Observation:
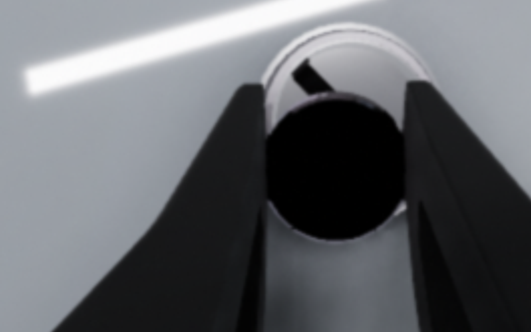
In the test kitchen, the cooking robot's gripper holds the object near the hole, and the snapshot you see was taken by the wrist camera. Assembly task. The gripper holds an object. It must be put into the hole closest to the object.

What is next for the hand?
Tilt the object's back end 19° up in the image, pivoting on its leading end. Move the object 3 mm right and 6 mm up in the image. Then push it straight in.
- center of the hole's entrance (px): (352, 120)
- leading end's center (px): (335, 161)
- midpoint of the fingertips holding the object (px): (334, 116)
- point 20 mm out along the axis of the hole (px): (363, 116)
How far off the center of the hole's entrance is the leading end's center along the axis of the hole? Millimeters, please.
Can't tell exactly from nearly end-on: about 0 to 9 mm. A look from the side would help.
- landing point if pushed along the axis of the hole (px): (333, 160)
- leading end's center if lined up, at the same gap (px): (354, 119)
